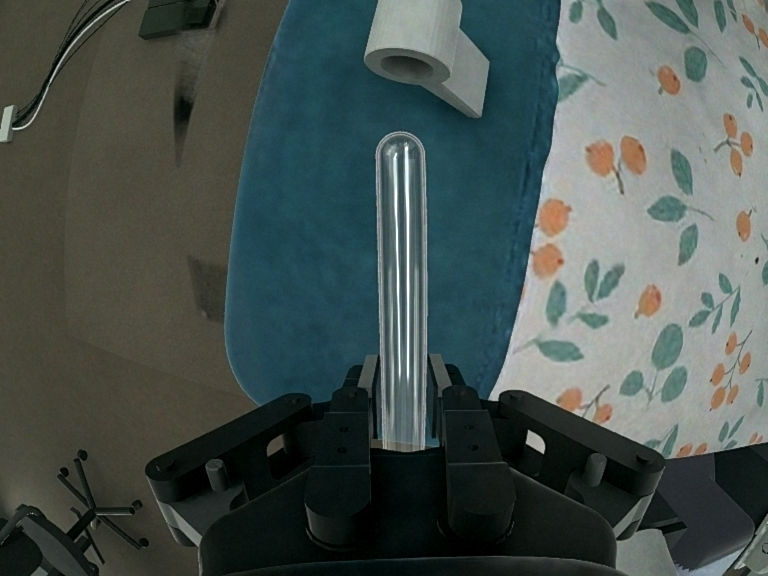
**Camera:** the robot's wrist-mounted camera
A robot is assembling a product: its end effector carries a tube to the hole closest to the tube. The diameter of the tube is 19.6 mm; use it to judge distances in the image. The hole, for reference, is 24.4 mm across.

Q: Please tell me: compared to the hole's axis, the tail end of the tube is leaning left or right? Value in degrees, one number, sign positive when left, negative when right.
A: -12
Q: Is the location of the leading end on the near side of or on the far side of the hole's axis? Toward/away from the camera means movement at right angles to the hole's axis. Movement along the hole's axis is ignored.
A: near side
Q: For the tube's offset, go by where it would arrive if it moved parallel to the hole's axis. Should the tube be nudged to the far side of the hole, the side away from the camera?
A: Yes
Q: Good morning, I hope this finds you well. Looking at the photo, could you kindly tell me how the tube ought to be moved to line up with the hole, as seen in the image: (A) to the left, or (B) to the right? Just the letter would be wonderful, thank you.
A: A
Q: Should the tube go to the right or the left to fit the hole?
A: It should go to the left.
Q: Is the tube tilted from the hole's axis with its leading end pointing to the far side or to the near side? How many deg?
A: far side, 2 degrees
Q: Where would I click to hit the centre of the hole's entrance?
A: (407, 68)
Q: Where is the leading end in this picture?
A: (399, 132)
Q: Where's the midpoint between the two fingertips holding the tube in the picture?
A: (403, 380)
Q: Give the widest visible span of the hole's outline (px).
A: 56 px
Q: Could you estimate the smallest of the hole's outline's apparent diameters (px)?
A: 22 px
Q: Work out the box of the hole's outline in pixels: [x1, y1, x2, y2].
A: [379, 55, 434, 79]
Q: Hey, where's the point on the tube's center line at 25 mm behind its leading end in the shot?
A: (401, 192)
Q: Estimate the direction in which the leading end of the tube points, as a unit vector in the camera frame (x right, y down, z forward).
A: [-0.02, -0.99, -0.17]
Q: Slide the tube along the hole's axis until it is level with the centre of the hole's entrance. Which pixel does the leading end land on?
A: (413, 62)
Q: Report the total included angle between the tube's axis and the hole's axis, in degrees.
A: 12 degrees
